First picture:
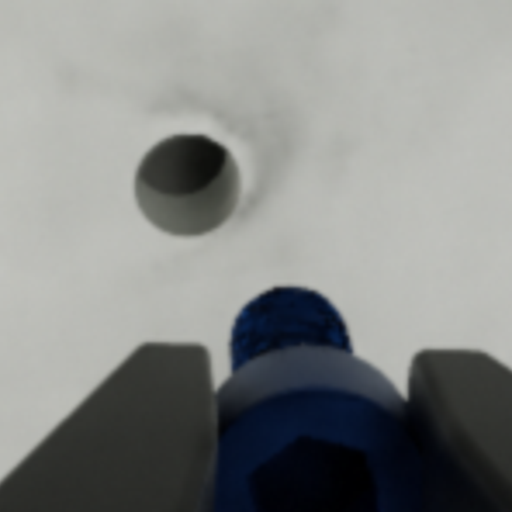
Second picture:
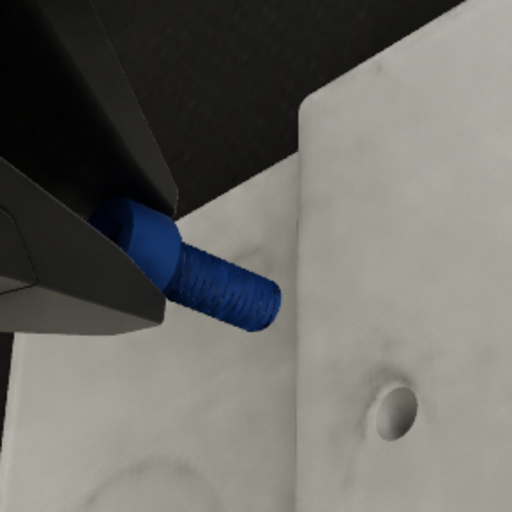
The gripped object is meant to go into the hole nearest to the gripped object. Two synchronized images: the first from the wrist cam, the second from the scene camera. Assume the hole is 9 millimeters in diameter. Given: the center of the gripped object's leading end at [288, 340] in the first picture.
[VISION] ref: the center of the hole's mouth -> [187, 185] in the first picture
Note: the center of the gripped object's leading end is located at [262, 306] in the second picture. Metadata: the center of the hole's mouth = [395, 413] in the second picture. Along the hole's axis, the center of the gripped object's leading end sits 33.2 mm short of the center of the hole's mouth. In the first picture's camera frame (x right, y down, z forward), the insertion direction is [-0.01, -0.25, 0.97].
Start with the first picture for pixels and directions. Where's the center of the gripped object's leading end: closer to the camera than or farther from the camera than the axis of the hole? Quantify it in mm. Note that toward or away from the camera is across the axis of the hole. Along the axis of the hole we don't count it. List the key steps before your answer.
The first picture: leading end at [288, 340], hole at [187, 185]
The second picture: leading end at [262, 306], hole at [395, 413]
Let g be the gap along the axis, d the offset away from the first picture's camera, and s the offset to the right in the first picture
s ≈ 3.8 mm
In the first picture it looks 12.1 mm out along the axis: 0.25 g + 0.97 d - 0.05 s = 12.1
In the second picture it looks 24.1 mm out along the axis: 0.73 g - 0.47 d + 0.5 s = 24.1
Solving: g = 33.1 mm, d = 4.1 mm
Answer: 4.1 mm farther
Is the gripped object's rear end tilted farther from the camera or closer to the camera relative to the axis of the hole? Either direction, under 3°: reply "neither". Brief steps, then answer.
Leading end at [288, 340]
20 mm back along its center line: [306, 445]
If it were straight, that would be at [327, 451]
The difference has a component of 11.4 px closer to the camera
At about 15.79 px/mm, that's 11.4 / 15.79 = 0.7 mm
Its rear end leans asin(0.7 / 20) = 2° that way, so its leading end points farther from the camera
Answer: neither
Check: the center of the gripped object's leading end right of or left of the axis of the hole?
Right
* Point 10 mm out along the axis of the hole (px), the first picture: [195, 215]
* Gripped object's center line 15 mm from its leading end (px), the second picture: [181, 273]
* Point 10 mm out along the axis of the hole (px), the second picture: [353, 393]
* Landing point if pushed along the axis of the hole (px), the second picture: [410, 382]
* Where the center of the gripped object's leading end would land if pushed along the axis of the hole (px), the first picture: [244, 215]
